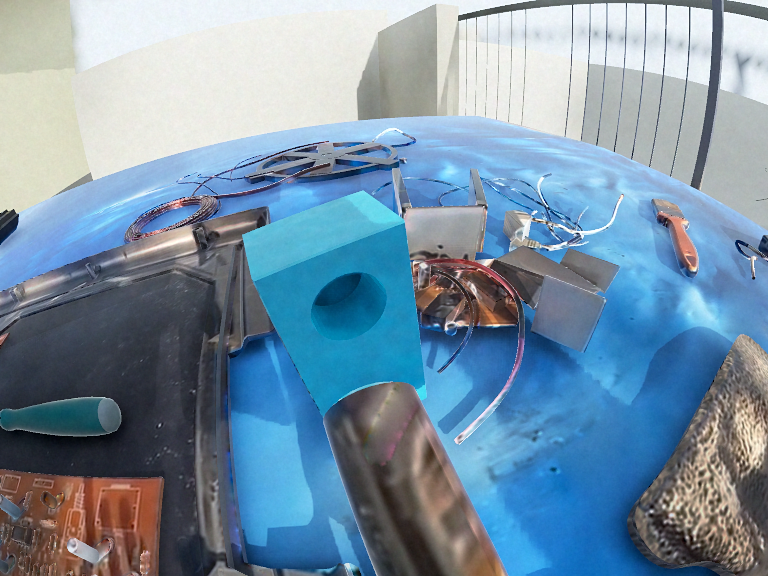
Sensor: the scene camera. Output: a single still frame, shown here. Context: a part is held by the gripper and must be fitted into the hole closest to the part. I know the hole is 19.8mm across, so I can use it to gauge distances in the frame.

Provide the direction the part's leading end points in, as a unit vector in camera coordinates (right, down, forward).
[-0.35, -0.67, 0.65]
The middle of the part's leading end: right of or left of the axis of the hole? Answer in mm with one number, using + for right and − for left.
-6.8
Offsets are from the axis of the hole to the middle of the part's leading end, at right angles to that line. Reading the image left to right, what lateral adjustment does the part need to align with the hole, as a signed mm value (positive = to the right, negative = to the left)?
+6.8 mm
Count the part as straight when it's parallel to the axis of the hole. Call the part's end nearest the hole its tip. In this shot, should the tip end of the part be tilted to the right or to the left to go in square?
It should be tilted to the left.
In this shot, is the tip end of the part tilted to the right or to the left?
It's tilted to the right.
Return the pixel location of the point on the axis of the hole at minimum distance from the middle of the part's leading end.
(406, 392)
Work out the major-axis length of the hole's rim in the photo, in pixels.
81 px
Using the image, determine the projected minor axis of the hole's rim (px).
61 px
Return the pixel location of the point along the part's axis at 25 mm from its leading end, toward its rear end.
(423, 534)
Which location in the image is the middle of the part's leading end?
(367, 402)
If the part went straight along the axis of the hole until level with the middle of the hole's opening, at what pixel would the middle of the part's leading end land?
(319, 311)
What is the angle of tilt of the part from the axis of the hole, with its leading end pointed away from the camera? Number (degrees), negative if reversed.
-9
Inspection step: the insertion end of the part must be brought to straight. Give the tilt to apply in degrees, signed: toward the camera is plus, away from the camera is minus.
-9°
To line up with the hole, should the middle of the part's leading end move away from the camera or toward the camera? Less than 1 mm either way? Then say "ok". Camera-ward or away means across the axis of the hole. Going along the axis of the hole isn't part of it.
away
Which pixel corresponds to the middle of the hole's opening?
(350, 308)
